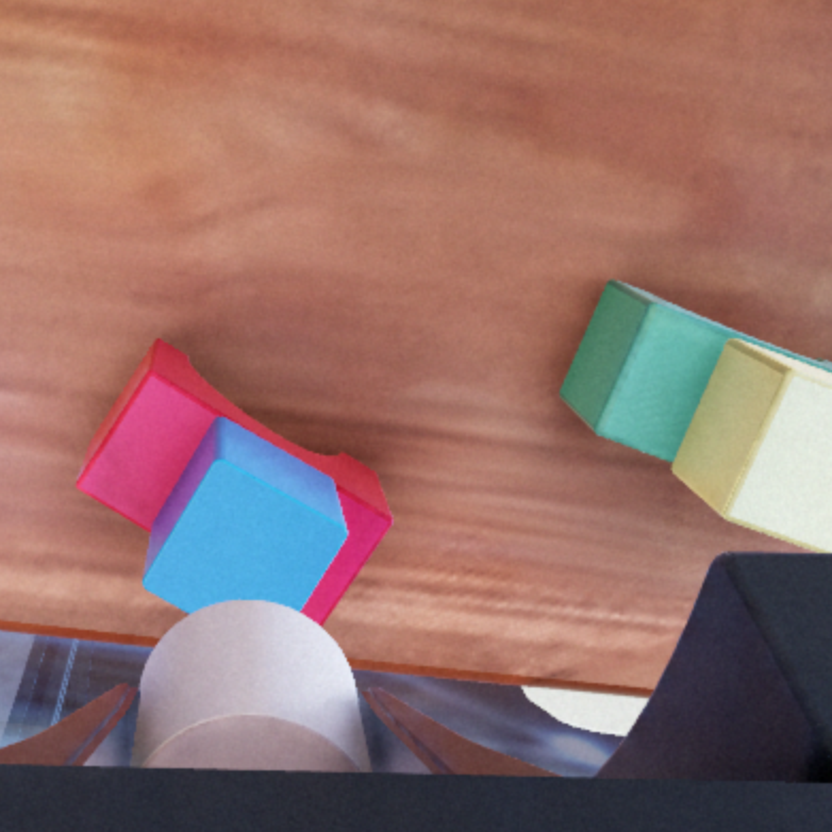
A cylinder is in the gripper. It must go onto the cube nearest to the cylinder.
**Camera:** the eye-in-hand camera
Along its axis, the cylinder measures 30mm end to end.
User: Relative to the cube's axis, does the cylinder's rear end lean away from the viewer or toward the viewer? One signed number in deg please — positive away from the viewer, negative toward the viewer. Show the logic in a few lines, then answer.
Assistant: If it were straight, the cylinder would be seen about 28° from end-on
It's seen about 28° from end-on
Its rear end leans 28 - 28 = 0°
Answer: 0

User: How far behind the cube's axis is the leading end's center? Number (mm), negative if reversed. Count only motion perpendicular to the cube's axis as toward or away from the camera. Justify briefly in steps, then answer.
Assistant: Leading end at (247, 702), cube at (244, 559)
Gap along the axis ≈ 69.7 mm
Pushed straight on, it lands at (240, 512)
Its miss has a component of 46.7 px toward the viewer
Scale that way ≈ 5.13 px/mm
Offset = 46.7 / 5.13 = 9.1 mm
Answer: -9.1

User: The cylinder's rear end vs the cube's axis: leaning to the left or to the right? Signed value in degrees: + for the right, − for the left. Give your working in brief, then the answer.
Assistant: Leading end at (247, 702)
10 mm back along its center line: (248, 742)
If it were straight, that would be at (248, 743)
The difference has a component of 0.3 px to the left
At about 8.13 px/mm, that's 0.3 / 8.13 = 0.0 mm
Its rear end leans asin(0.0 / 10) = 0° that way
Answer: 0
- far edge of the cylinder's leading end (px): (251, 803)
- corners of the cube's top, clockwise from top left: (216, 455), (351, 531), (270, 660), (137, 586)
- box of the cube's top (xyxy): [137, 455, 351, 660]
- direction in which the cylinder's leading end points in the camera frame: [0.04, -0.13, 0.99]
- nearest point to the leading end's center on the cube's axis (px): (252, 766)
